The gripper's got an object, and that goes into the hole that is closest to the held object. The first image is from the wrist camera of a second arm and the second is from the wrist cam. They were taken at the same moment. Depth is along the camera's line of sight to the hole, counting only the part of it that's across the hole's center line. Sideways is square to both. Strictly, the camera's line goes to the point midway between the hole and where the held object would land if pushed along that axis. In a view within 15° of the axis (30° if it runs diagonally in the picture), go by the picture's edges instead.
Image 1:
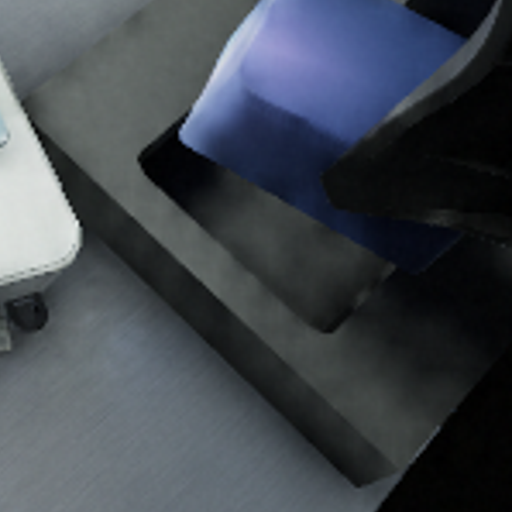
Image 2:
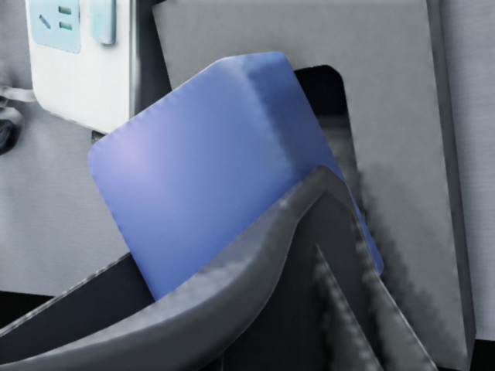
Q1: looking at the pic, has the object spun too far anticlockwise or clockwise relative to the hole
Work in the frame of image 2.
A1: anticlockwise

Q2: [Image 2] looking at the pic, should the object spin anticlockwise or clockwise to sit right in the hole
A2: clockwise

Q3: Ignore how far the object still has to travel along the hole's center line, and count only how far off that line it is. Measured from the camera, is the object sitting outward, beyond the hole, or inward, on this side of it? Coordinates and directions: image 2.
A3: Inward

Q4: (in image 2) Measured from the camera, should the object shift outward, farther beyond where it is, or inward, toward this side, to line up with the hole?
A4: Outward

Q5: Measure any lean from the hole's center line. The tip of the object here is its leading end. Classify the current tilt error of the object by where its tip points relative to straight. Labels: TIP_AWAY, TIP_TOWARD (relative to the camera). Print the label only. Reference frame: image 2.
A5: TIP_AWAY

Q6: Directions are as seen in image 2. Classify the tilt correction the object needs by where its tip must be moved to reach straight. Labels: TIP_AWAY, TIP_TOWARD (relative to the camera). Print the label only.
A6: TIP_TOWARD
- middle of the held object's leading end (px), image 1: (321, 143)
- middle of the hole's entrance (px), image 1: (282, 192)
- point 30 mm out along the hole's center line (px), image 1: (327, 147)
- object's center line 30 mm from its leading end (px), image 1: (377, 85)
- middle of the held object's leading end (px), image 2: (261, 190)
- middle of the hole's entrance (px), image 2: (281, 178)
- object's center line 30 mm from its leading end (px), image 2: (214, 223)
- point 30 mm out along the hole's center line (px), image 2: (238, 204)
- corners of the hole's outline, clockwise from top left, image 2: (198, 92), (339, 59), (374, 273), (239, 264)
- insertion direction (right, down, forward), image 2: [0.53, -0.30, 0.80]
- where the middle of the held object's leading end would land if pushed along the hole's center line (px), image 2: (292, 171)
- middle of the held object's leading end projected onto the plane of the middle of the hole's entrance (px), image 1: (286, 178)

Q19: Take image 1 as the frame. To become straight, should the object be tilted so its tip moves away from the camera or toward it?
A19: It should be tilted so its tip moves away from the camera.

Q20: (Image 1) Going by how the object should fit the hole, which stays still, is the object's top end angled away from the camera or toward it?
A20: The top end is angled 5 degrees away from the camera.
